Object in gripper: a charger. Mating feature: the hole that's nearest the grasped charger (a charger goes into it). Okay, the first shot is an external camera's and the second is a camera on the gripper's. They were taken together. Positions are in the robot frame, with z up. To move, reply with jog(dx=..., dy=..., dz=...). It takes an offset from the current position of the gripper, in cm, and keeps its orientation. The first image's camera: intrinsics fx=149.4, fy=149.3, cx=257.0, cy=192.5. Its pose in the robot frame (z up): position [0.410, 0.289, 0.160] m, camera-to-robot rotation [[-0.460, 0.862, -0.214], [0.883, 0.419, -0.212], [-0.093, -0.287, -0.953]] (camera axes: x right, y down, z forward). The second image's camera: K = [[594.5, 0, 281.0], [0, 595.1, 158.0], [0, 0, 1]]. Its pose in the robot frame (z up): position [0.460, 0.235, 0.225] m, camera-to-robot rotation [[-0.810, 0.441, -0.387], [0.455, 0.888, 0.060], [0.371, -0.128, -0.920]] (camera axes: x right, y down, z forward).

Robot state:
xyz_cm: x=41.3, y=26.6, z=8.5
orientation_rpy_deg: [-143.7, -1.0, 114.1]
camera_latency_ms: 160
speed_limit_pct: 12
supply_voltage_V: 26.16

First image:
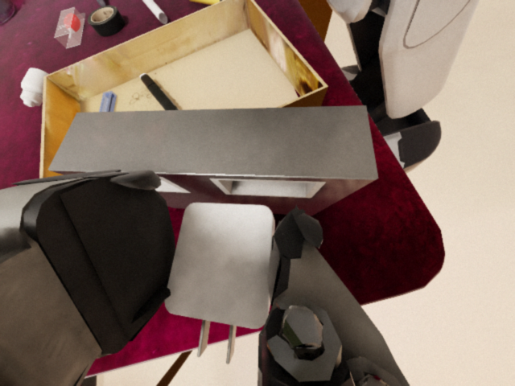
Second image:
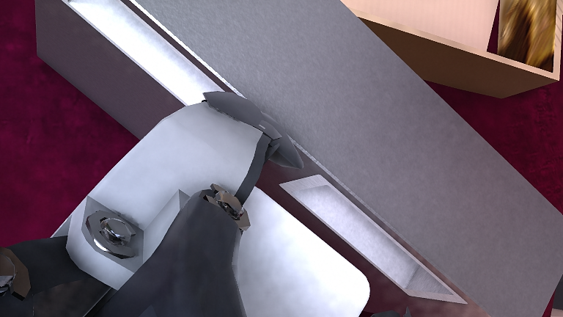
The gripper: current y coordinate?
26.6 cm
